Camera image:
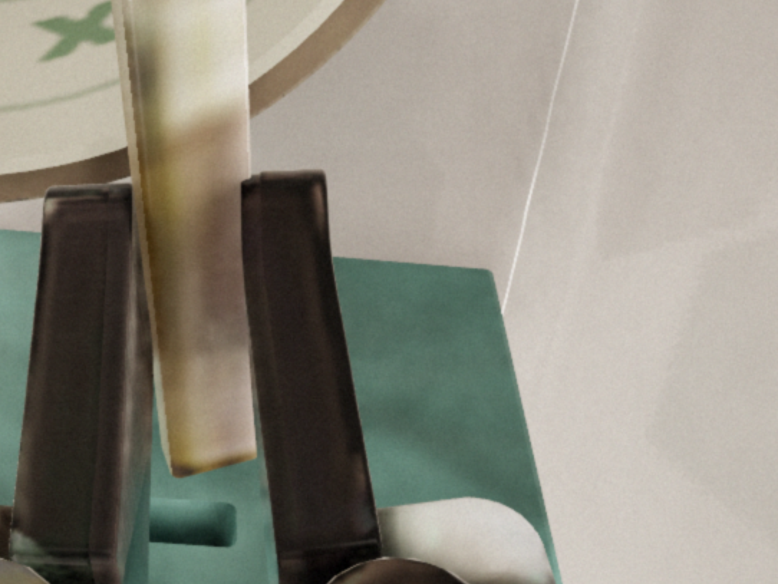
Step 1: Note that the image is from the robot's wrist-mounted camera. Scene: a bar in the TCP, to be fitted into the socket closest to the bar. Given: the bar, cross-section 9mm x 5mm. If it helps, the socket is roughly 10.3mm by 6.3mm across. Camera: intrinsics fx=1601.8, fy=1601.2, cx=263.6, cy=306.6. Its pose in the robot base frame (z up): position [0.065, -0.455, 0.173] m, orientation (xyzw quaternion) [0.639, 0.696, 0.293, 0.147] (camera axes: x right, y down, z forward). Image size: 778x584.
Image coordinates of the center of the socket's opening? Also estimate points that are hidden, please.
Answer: [184, 521]

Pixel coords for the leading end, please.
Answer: [210, 451]

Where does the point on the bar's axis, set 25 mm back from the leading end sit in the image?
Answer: [198, 284]

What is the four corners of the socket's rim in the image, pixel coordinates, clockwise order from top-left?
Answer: [133, 496], [236, 503], [236, 548], [129, 540]

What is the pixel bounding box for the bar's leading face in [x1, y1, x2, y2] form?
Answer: [159, 419, 262, 483]

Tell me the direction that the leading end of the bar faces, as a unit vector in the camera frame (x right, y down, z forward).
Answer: [0.02, 0.64, 0.77]

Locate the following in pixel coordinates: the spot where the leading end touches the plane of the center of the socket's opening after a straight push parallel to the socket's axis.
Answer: [204, 501]

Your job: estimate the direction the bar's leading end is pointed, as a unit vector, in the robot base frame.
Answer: [0.96, 0.19, -0.22]

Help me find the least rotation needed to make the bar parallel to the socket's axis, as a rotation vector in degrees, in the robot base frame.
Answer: [0, -13, -9]

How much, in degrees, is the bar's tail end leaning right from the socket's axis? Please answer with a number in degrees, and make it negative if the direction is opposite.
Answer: -6

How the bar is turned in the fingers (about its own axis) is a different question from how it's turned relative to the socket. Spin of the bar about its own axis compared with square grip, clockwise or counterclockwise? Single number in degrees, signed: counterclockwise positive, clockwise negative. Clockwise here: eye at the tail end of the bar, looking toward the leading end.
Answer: 15

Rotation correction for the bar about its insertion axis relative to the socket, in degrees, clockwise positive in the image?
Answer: +17

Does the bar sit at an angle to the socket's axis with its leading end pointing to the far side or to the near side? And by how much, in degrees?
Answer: 14 deg to the far side

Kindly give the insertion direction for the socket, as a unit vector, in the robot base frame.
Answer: [1.00, 0.03, 0.00]

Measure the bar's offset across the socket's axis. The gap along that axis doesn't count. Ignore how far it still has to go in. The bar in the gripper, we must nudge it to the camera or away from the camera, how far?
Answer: To the camera, 3.3 mm.

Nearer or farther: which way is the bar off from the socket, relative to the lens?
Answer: Farther
